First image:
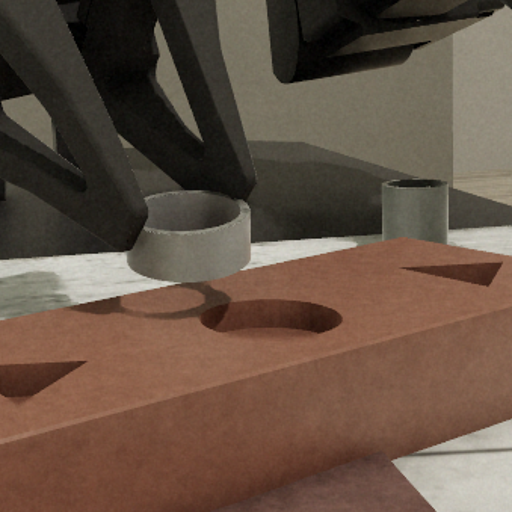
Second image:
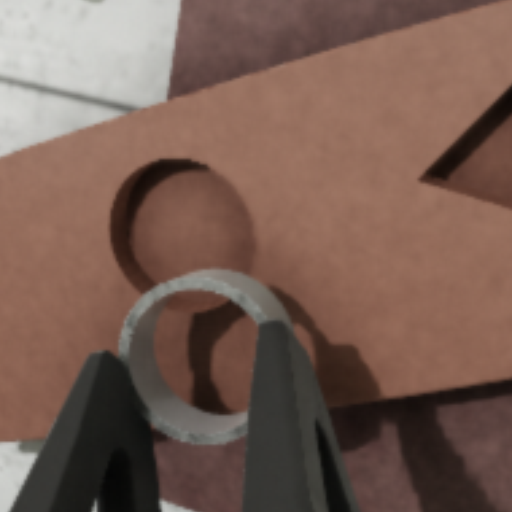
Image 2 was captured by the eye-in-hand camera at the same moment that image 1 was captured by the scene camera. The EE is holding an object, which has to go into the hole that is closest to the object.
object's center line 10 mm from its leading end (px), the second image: (199, 361)
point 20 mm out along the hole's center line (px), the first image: (266, 224)
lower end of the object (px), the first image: (188, 256)
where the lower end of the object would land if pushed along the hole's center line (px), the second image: (241, 325)
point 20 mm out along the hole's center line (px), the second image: (128, 268)
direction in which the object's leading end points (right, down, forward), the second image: [0.31, -0.06, 0.95]

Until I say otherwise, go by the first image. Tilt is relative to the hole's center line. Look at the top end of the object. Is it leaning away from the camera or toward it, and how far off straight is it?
Toward the camera, 10 degrees

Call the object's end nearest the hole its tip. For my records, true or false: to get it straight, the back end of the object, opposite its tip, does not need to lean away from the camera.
False

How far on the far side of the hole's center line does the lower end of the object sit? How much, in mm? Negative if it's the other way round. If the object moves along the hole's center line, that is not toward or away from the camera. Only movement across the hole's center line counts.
10.3
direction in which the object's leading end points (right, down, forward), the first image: [0.11, 0.94, 0.33]
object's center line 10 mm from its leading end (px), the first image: (185, 215)
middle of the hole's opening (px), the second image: (179, 237)
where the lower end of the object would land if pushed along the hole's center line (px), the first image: (190, 305)
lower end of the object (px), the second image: (218, 348)
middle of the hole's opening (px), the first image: (269, 317)

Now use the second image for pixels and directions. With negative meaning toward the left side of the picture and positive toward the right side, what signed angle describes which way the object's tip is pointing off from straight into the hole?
-3°

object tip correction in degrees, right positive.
3

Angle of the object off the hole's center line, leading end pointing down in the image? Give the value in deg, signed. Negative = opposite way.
10

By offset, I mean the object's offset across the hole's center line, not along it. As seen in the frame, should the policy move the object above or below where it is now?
Above

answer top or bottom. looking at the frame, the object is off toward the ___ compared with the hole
bottom
